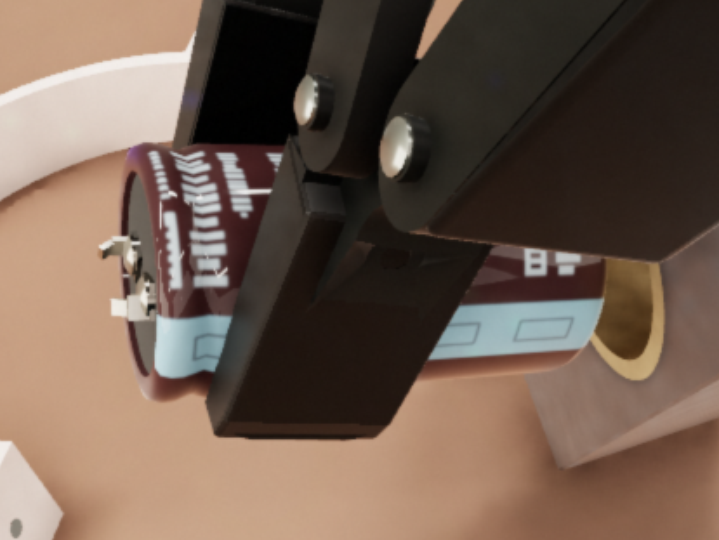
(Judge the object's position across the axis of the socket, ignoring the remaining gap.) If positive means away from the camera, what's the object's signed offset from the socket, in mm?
-1.4 mm
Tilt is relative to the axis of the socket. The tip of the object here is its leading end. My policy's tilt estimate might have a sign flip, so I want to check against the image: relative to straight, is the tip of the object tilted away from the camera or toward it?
The tip is tilted away from the camera.
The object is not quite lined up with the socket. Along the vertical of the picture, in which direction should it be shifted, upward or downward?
Upward
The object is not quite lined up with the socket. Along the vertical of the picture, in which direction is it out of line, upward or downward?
Downward
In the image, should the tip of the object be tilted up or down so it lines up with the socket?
up
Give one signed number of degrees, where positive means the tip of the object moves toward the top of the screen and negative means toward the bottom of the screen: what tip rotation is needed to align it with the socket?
14
